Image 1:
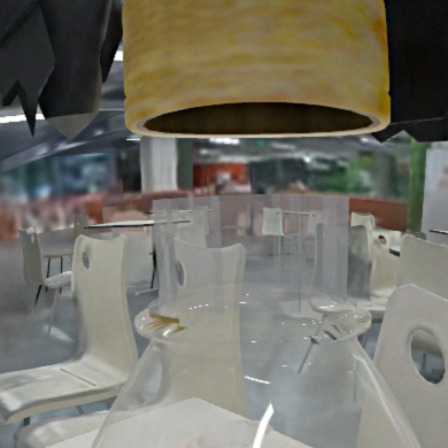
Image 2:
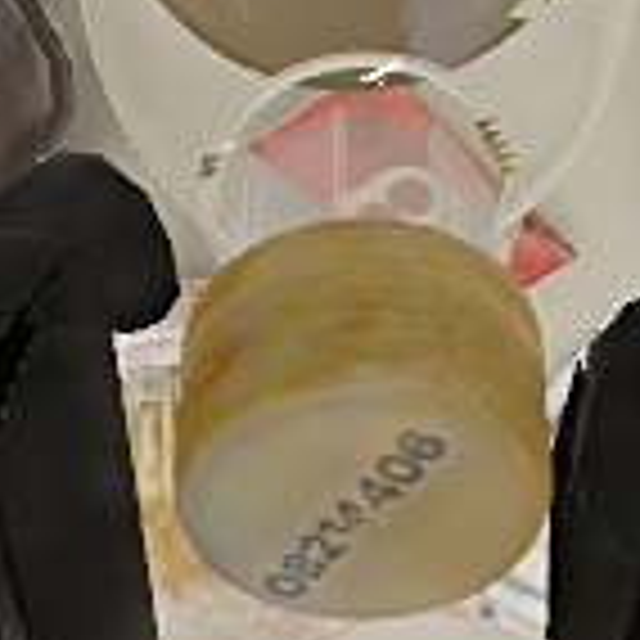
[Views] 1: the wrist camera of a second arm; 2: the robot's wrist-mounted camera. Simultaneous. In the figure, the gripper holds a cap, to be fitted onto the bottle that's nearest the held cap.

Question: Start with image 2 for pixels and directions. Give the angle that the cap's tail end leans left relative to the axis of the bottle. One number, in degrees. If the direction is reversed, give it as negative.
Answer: 0
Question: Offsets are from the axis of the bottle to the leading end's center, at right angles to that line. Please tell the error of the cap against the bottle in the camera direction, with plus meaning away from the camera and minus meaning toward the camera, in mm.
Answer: -3 mm
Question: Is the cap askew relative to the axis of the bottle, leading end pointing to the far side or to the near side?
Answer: Near side
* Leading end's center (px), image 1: [258, 123]
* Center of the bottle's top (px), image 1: [249, 193]
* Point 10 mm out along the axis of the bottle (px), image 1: [247, 117]
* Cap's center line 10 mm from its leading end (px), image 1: [255, 46]
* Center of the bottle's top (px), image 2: [364, 314]
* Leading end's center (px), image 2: [361, 355]
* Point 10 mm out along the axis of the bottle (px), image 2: [364, 396]
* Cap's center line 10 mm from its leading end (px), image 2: [361, 447]
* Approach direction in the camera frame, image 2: [0.03, -0.78, 0.62]
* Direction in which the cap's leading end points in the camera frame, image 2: [0.03, -0.80, 0.60]
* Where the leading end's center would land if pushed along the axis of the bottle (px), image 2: [361, 284]
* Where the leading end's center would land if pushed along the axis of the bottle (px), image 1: [259, 193]
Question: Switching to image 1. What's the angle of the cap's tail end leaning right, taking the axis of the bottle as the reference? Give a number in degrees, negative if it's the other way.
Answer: -1
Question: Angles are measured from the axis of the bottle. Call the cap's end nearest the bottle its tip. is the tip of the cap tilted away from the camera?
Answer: no
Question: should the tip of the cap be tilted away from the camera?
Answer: yes
